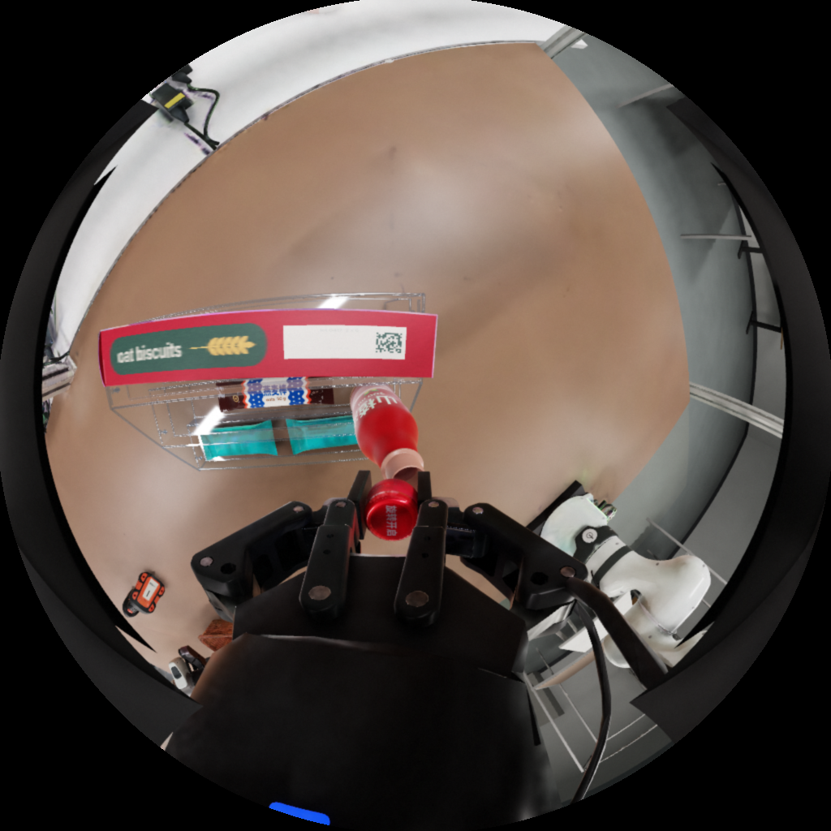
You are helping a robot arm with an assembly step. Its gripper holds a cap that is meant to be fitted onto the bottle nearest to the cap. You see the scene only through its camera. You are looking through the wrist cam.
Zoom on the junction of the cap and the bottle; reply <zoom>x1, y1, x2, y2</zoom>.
<zoom>320, 430, 450, 560</zoom>
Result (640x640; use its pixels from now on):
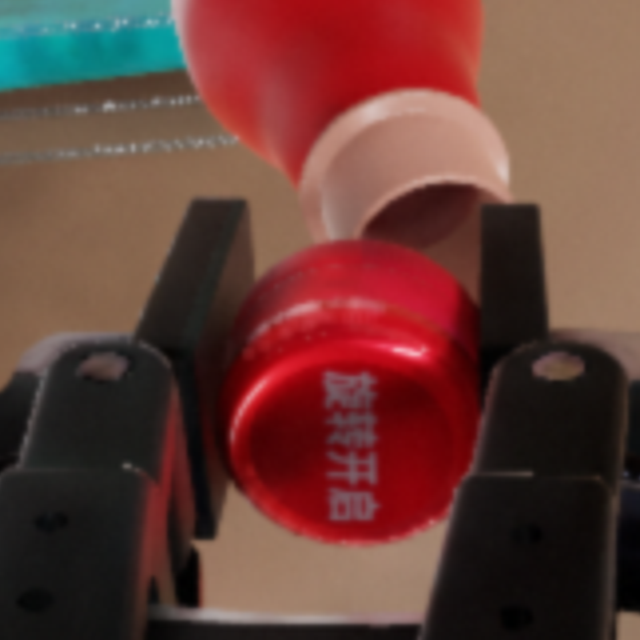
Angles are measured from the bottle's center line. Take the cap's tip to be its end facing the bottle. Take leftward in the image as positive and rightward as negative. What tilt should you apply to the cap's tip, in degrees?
10.8°
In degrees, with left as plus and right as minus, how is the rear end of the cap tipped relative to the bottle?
+10.8°
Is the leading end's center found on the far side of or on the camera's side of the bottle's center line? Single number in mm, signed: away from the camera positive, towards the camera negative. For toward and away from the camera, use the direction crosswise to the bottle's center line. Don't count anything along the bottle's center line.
-5.9
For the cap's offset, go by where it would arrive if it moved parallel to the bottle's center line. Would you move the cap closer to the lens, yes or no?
No
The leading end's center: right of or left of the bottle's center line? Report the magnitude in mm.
left, 12.3 mm
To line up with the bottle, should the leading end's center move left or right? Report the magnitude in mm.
right, 12.3 mm
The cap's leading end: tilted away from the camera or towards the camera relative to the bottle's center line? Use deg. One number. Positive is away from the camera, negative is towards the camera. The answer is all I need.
10.7
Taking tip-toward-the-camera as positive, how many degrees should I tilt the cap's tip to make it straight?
10.7 degrees
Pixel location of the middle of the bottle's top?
(438, 258)
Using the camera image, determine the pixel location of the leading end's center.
(360, 350)
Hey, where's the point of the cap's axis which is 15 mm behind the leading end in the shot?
(353, 424)
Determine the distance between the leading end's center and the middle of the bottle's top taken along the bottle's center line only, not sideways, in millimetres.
19.1 mm
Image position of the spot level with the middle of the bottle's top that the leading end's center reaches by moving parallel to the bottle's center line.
(329, 257)
